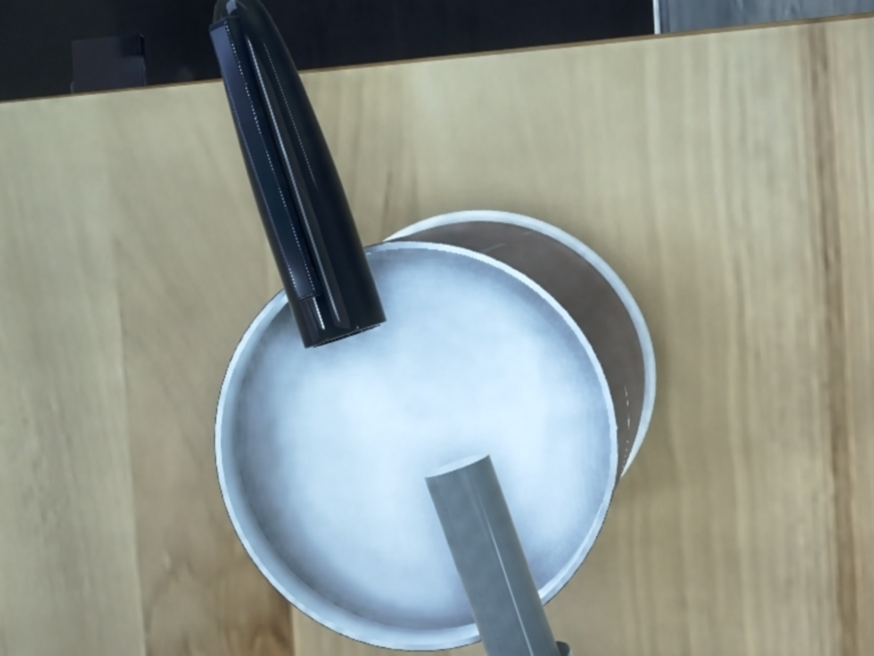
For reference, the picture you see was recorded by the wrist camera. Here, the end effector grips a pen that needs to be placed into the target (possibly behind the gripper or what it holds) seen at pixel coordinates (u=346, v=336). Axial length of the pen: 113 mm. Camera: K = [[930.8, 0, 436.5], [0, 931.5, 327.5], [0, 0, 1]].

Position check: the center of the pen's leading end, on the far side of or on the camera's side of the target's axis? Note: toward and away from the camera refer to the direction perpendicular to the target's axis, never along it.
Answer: camera's side
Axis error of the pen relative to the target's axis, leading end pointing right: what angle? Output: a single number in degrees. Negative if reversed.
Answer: -1
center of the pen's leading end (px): [456, 465]
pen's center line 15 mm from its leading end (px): [495, 575]
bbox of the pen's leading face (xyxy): [424, 453, 489, 477]
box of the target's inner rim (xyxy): [312, 324, 381, 347]
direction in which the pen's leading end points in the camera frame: [-0.33, -0.94, 0.03]
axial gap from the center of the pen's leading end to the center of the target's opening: 20.7 mm
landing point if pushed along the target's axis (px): [405, 312]
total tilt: 1 degree
